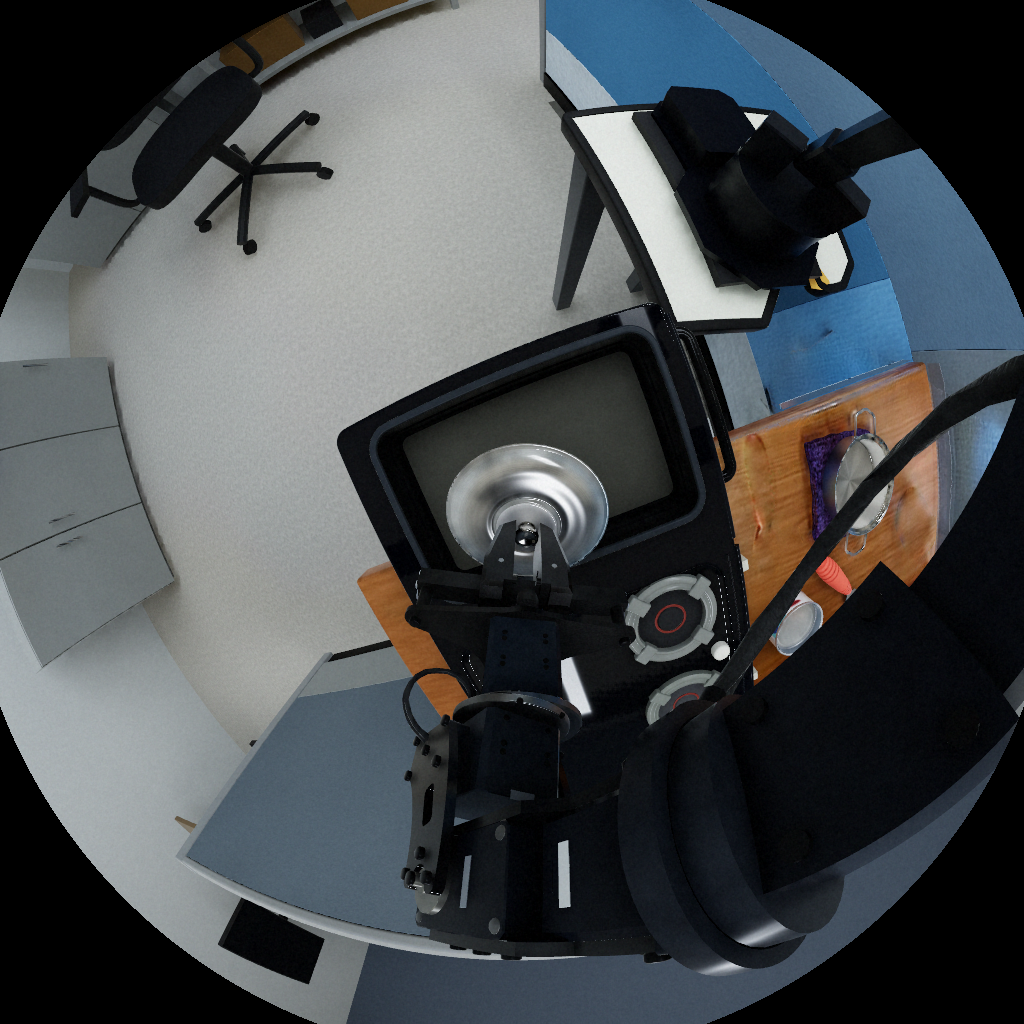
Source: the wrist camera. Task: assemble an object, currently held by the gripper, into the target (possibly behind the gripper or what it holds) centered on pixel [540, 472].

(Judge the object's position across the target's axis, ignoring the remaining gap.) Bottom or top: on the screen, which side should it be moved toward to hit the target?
top

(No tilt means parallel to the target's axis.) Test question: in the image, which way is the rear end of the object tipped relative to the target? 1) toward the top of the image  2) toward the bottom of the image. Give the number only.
2

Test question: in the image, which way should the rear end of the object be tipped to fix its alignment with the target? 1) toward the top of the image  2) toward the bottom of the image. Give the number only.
1

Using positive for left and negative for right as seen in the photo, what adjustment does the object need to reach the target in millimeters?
-8 mm

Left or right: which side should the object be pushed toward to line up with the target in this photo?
right
